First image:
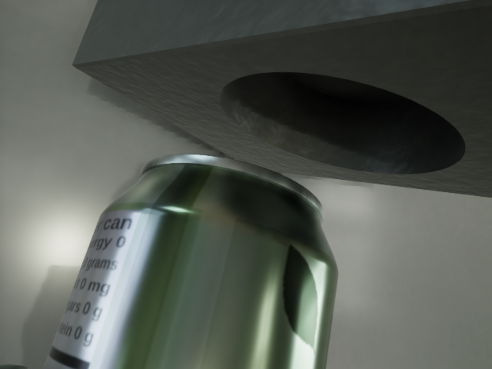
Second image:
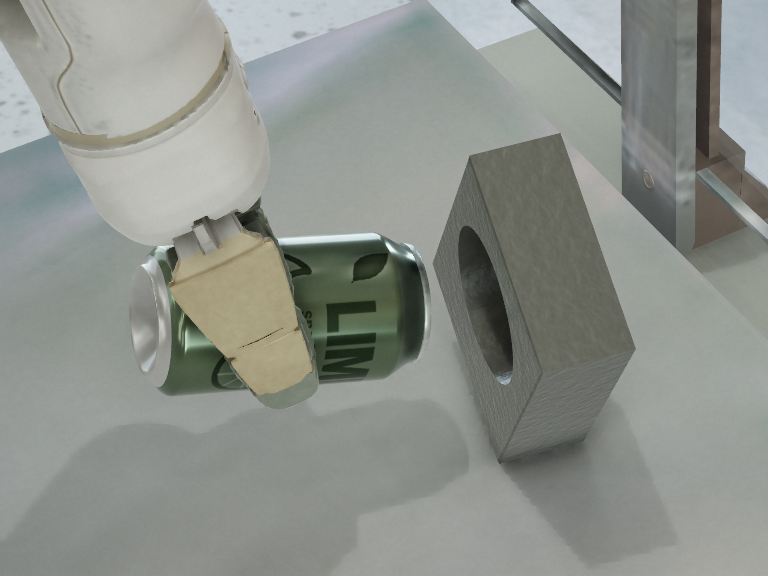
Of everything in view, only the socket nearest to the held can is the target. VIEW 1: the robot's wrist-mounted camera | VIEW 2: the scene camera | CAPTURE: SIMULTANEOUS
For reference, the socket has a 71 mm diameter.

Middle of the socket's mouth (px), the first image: (332, 133)
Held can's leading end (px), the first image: (232, 197)
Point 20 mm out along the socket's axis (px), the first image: (315, 196)
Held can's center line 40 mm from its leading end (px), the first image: (196, 341)
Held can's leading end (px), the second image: (410, 303)
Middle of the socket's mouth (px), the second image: (485, 305)
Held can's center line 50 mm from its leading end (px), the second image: (302, 310)
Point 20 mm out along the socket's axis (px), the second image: (441, 316)
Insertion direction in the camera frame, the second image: [0.95, -0.24, 0.20]
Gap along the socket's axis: 27.1 mm
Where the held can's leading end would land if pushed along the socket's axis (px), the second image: (469, 288)
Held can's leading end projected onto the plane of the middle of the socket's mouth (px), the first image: (258, 111)
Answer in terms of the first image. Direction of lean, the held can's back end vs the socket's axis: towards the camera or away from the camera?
Towards
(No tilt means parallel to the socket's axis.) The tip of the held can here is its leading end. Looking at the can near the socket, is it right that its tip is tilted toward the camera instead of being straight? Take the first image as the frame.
No
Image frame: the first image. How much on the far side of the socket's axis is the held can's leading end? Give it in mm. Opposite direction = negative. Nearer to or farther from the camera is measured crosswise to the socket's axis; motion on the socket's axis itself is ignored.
-1.1
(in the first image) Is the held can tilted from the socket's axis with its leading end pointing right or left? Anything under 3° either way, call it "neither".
Left
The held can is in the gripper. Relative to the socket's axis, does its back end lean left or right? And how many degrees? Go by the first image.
Right, 4°
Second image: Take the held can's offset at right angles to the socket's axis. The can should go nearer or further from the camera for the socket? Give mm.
Nearer, 21.5 mm.
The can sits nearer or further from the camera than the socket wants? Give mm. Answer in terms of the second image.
Further, 21.5 mm.
